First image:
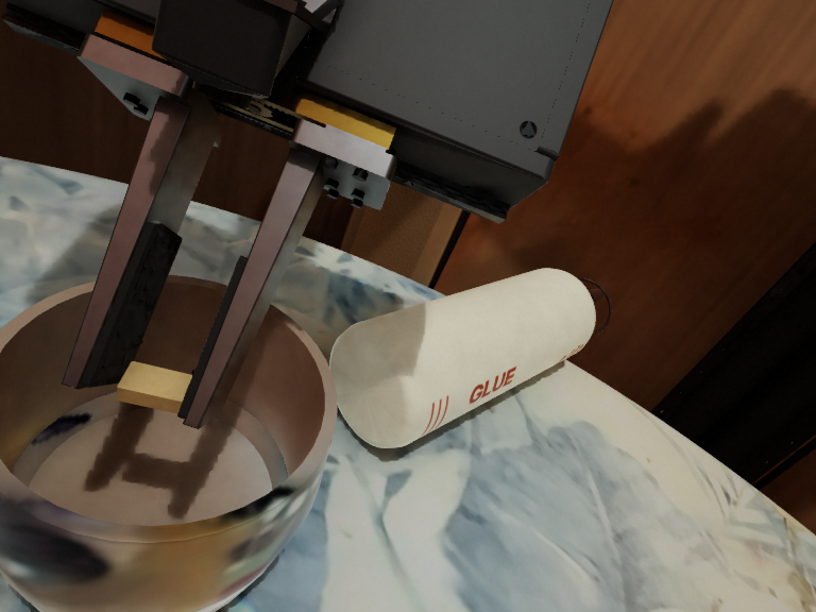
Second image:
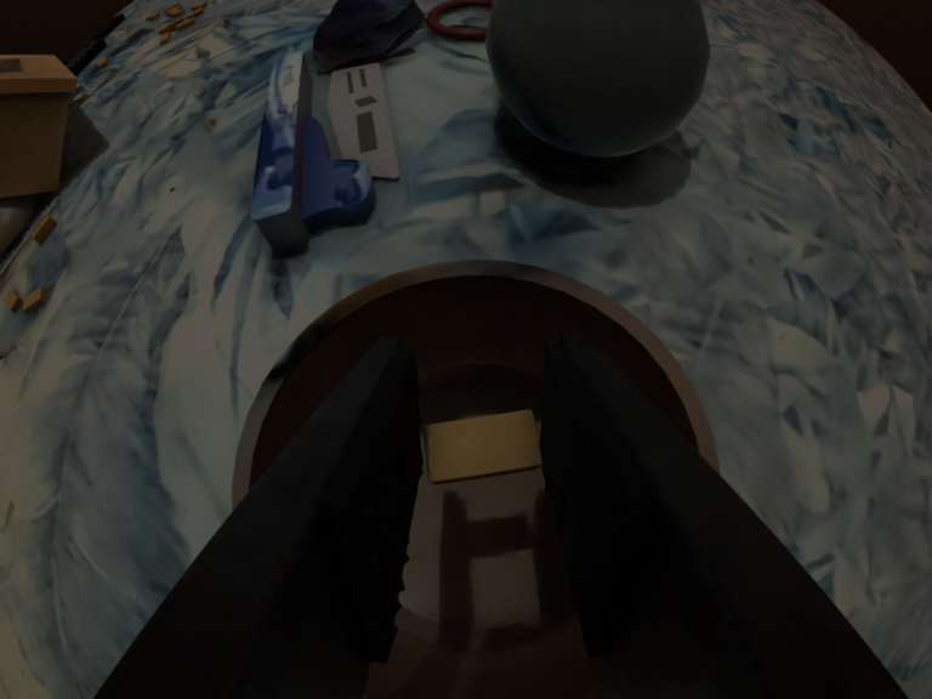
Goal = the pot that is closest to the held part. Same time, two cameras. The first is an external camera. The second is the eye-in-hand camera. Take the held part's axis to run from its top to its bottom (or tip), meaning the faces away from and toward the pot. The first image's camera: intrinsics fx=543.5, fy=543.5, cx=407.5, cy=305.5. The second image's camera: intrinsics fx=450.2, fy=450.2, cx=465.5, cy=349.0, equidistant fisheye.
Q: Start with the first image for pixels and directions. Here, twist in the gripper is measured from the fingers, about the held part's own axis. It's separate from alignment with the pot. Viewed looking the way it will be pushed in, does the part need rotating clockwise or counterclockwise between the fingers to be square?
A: clockwise

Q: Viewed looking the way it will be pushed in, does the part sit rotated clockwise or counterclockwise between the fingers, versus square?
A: counterclockwise

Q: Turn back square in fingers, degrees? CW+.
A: +7.8°

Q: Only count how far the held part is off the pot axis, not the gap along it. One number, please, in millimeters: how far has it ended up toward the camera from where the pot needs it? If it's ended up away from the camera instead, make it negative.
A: +6.5 mm

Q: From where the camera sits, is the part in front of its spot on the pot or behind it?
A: in front

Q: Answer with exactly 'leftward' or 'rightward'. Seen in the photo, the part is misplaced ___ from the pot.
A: leftward

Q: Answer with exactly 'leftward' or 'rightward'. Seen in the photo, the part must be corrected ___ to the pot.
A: rightward

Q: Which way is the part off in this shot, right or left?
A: It's off to the left.
